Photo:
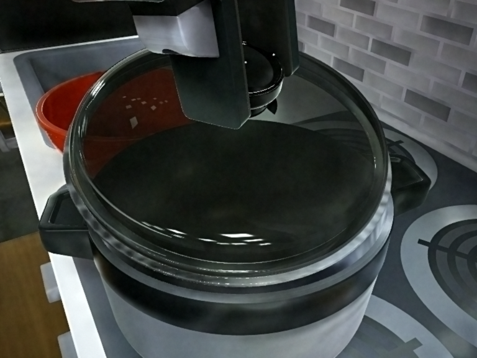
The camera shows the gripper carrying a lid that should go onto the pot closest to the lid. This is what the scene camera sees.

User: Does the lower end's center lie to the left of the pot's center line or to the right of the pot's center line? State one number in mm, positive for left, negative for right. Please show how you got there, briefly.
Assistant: Lower end at [231, 144], pot at [234, 185]
Gap along the axis ≈ 18.9 mm
Pushed straight on, it lands at [231, 185]
Its miss has a component of 3.3 px left
Scale that way ≈ 2.46 px/mm
Offset = 3.3 / 2.46 = 1.3 mm
Answer: 1.3
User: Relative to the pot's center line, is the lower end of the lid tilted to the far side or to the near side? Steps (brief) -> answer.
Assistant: Lower end at [231, 144]
10 mm back along its center line: [233, 125]
If it were straight, that would be at [231, 120]
The difference has a component of 3.2 px to the near side
At about 1.21 px/mm, that's 3.2 / 1.21 = 2.6 mm
Its tail end leans asin(2.6 / 10) = 15° that way, so its lower end points to the far side
Answer: far side
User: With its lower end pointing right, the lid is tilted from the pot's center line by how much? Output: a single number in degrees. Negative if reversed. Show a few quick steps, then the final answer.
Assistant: Lower end at [231, 144]
10 mm back along its center line: [233, 125]
If it were straight, that would be at [231, 120]
The difference has a component of 2.2 px right
At about 2.72 px/mm, that's 2.2 / 2.72 = 0.8 mm
Its tail end leans asin(0.8 / 10) = 5° that way, so its lower end points left
Answer: -5
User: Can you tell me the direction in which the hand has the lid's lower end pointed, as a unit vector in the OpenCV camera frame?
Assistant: [-0.09, 0.66, 0.75]
